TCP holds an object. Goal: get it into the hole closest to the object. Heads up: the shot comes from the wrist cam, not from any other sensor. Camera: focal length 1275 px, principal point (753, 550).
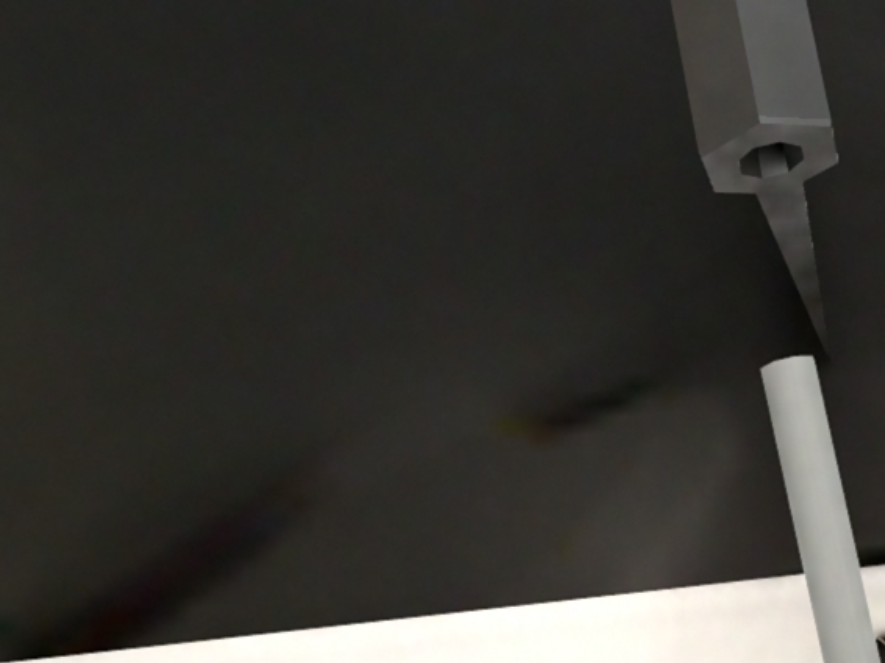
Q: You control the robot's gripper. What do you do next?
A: Tilt the object's back end 6° to the near side, pivoting on its leading end. Shift the object 2.0 mm right and 9.5 mm to the far side. Then slide it straight in.
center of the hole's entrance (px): (771, 160)
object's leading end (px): (787, 364)
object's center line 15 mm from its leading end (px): (826, 546)
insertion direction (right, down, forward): [-0.18, -0.96, 0.20]
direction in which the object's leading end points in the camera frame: [-0.20, -0.97, 0.11]
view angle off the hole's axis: 62°
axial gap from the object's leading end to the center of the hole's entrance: 22.8 mm
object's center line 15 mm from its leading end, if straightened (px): (822, 544)
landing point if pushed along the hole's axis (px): (738, 111)
